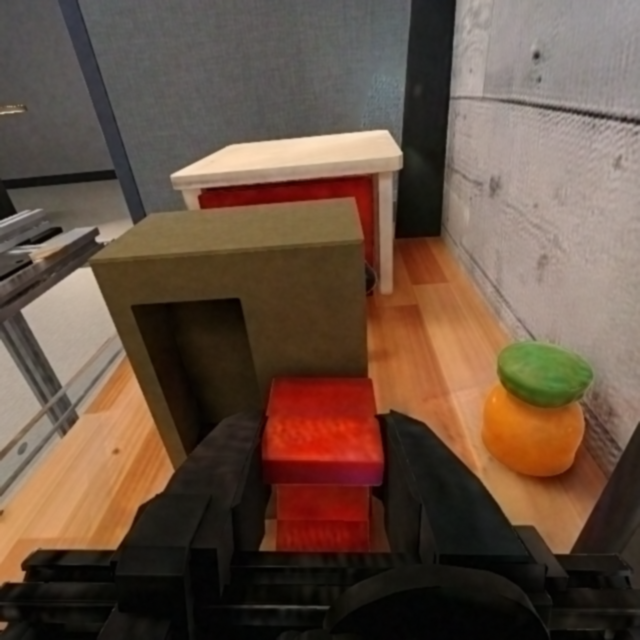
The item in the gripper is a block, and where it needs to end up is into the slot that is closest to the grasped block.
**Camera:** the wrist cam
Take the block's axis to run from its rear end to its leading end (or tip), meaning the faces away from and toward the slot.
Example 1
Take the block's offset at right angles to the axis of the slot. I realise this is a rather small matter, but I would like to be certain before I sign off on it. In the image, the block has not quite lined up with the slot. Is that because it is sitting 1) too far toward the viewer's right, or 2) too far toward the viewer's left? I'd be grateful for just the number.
1
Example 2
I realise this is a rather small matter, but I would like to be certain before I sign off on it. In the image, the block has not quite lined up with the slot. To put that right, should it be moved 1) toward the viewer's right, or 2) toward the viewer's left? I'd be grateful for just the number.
2
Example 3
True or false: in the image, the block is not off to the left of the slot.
True
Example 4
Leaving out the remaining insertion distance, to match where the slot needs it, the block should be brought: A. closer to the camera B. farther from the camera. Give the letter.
A
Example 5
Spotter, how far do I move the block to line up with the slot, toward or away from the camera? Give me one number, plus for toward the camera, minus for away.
+15.9 mm
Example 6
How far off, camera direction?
15.9 mm too far from the camera.
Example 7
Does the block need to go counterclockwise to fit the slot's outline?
Yes
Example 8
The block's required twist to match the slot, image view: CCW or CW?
CCW
